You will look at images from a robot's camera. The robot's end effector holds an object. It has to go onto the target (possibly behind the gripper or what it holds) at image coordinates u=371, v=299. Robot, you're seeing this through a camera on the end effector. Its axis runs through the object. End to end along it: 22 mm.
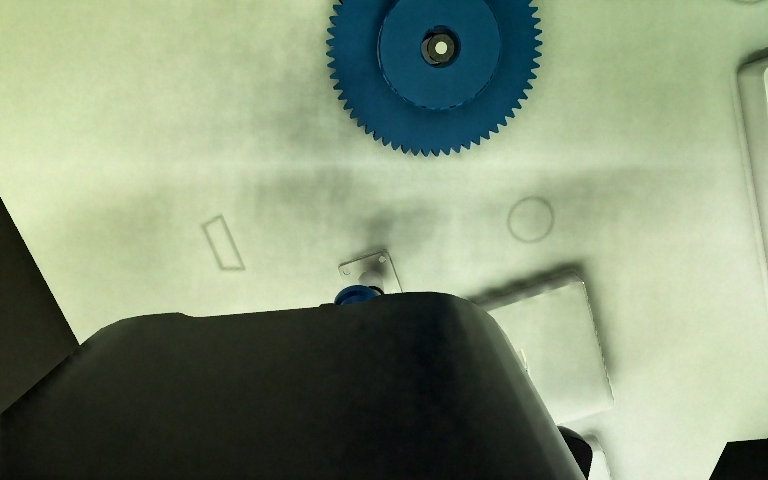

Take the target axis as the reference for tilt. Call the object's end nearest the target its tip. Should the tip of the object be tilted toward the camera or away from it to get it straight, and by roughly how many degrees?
Away from the camera, 6.7°
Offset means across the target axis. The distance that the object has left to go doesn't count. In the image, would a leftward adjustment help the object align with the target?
No
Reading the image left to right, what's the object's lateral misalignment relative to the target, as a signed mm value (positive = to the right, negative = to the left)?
-4.4 mm
